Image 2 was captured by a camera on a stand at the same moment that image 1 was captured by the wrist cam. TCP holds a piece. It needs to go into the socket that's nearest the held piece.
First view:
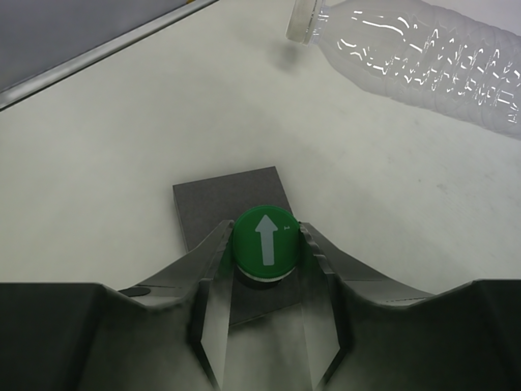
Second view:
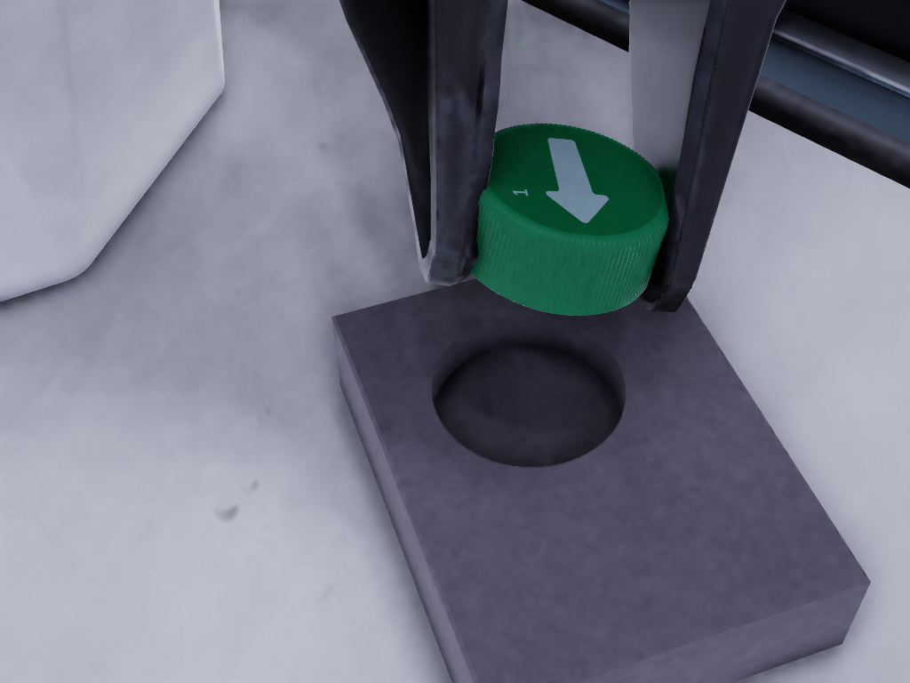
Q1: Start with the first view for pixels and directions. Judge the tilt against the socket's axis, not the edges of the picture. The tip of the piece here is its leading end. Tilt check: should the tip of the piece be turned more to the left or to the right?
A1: left

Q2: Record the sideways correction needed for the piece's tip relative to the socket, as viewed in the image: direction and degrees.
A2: Left, 10.7°

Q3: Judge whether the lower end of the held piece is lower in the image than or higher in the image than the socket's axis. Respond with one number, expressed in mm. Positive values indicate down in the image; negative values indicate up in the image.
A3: 2.5

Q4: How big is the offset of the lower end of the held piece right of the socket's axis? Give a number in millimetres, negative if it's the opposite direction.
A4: -2.7

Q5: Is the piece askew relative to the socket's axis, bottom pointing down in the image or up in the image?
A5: Up

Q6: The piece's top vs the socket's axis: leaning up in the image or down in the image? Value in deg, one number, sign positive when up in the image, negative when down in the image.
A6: -6.7
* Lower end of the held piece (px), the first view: [266, 245]
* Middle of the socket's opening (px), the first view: [259, 258]
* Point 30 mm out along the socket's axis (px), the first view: [272, 240]
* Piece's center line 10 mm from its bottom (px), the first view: [267, 241]
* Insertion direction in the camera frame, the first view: [-0.19, 0.42, 0.89]
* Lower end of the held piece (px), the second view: [552, 248]
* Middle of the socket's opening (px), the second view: [528, 387]
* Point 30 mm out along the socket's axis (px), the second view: [535, 257]
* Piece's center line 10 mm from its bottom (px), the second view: [567, 193]
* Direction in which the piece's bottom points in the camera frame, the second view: [-0.17, 0.73, 0.66]
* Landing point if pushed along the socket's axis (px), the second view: [544, 375]
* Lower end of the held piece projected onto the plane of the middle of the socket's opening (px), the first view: [254, 262]
